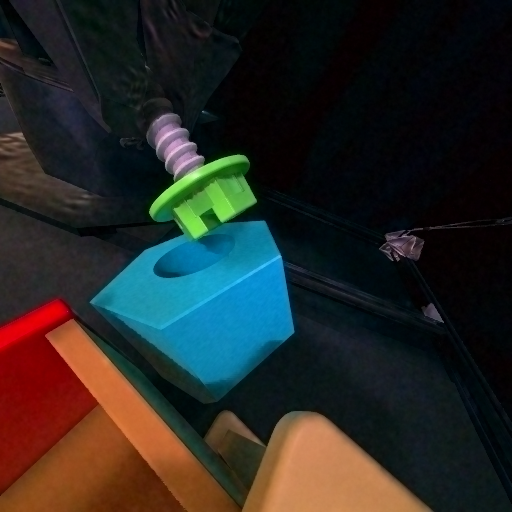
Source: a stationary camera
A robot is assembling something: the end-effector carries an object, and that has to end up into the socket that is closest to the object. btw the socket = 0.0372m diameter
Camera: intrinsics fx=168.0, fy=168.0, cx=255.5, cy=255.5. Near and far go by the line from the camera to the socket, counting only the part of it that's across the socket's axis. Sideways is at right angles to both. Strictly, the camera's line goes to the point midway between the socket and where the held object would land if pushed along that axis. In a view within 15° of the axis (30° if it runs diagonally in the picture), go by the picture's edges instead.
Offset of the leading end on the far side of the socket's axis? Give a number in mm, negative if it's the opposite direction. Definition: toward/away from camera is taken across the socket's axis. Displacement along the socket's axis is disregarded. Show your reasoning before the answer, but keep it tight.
Leading end at [223, 223], socket at [196, 251]
Gap along the axis ≈ 13.9 mm
Pushed straight in, it lands at [234, 257]
Its miss has a component of 19.2 px to the near side
Scale that way ≈ 1.0 px/mm
Offset = 19.2 / 1.0 = 19.2 mm
So: -19.2
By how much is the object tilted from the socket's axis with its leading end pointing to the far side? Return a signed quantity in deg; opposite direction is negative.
-18
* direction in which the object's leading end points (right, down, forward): [0.51, 0.83, 0.24]
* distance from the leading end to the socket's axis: 23.6 mm
